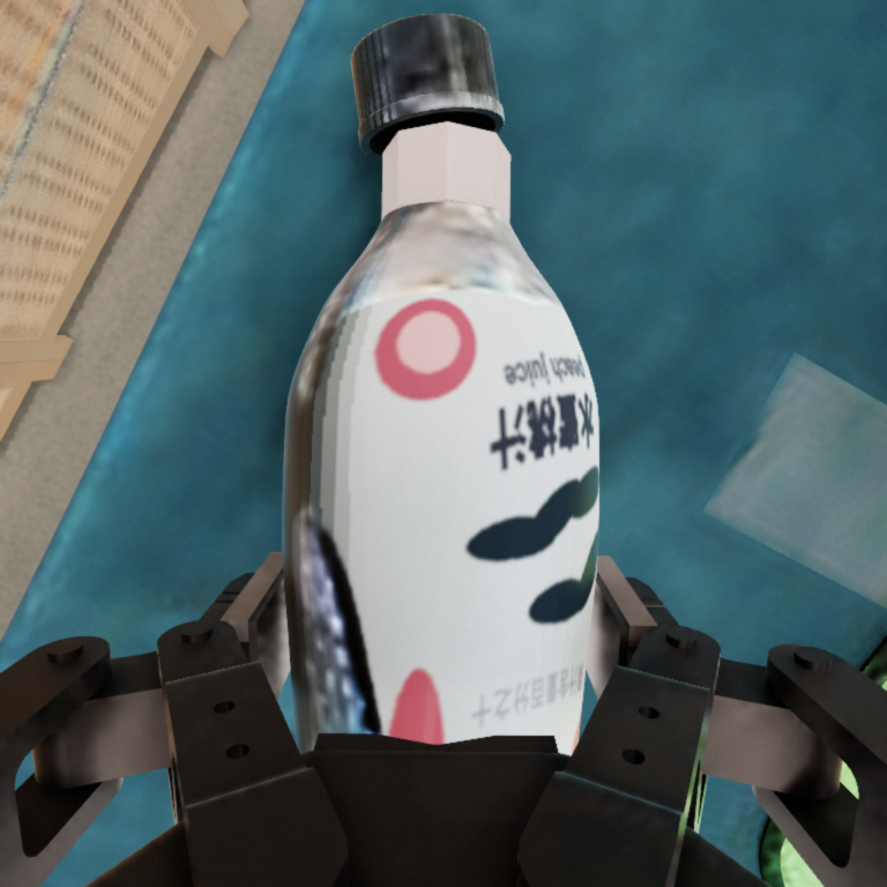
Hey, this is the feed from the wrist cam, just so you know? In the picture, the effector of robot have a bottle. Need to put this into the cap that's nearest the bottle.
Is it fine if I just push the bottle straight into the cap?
No. Tilt the bottle's back end 9 degrees to the right and 9 degrees away from the viewer, pivoting on its leading end. Shift the bottle 2.6 mm to the left and 6.9 mm away from the viewer. Then push it straight in.
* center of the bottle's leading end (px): (446, 153)
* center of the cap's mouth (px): (432, 136)
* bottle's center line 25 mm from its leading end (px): (445, 267)
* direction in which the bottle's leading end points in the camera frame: [0.01, -1.00, 0.00]
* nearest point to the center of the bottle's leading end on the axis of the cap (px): (436, 164)
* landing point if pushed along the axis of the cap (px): (442, 124)
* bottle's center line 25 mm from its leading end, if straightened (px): (463, 269)
